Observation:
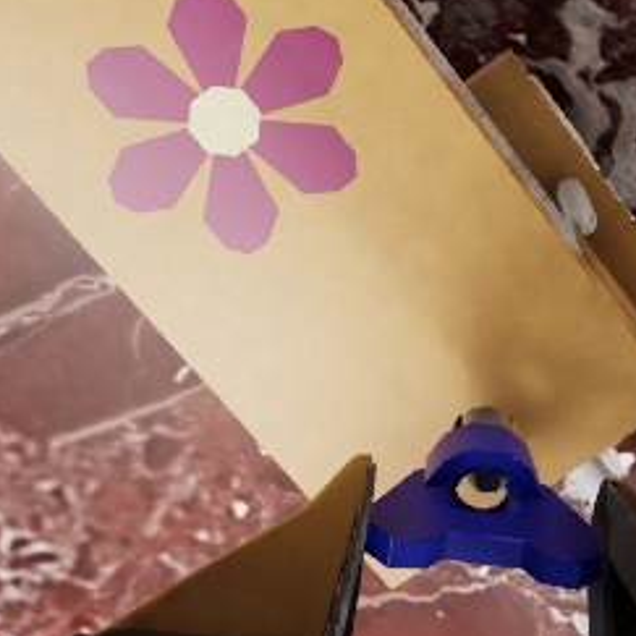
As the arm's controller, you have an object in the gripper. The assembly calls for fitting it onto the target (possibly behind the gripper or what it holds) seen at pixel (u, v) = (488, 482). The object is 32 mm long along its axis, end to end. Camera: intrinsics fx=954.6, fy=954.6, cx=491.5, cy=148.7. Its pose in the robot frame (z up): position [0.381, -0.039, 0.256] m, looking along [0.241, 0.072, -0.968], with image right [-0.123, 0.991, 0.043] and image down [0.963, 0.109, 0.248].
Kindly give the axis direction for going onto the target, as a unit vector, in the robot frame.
[0.00, 0.00, -1.00]
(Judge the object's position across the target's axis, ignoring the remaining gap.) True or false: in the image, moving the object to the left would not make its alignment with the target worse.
False
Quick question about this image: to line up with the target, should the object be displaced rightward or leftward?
It should be displaced rightward.
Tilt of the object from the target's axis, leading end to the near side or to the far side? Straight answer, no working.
Far side
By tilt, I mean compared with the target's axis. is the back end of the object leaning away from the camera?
no
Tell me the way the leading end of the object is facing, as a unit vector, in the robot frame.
[0.16, 0.02, -0.99]
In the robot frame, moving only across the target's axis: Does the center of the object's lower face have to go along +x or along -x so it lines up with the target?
+x
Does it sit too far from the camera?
No.
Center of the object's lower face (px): (479, 476)
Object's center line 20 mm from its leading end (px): (482, 527)
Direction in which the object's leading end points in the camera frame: [-0.04, -0.09, 0.99]
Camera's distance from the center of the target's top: 19.4 cm
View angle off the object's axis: 24 degrees
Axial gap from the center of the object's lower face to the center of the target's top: 2 mm
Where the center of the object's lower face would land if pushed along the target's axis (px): (479, 470)
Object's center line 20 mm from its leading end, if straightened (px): (483, 545)
